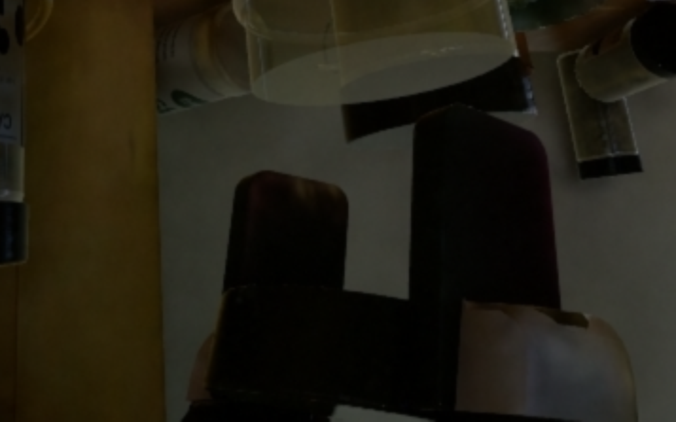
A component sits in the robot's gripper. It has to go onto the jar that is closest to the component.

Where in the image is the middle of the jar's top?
(383, 75)
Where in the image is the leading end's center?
(367, 319)
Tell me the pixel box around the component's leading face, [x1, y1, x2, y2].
[222, 284, 516, 348]
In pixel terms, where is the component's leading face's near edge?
(369, 292)
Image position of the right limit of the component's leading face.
(516, 341)
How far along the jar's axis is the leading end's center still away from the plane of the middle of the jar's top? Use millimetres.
33 mm
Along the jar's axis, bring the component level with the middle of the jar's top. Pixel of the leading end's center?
(338, 101)
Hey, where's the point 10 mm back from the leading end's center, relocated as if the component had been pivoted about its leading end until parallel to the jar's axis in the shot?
(377, 394)
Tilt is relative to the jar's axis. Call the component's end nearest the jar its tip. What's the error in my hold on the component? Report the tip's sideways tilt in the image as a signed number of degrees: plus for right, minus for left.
15.5°
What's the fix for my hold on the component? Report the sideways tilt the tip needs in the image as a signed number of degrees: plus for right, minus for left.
-15.5°
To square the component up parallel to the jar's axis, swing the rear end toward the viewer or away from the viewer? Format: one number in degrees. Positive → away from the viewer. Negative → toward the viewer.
13.5
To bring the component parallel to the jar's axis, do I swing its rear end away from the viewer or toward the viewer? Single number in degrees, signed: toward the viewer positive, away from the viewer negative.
-13.5
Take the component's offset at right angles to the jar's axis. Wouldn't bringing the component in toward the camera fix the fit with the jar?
Yes
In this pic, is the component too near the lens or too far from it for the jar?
Too far
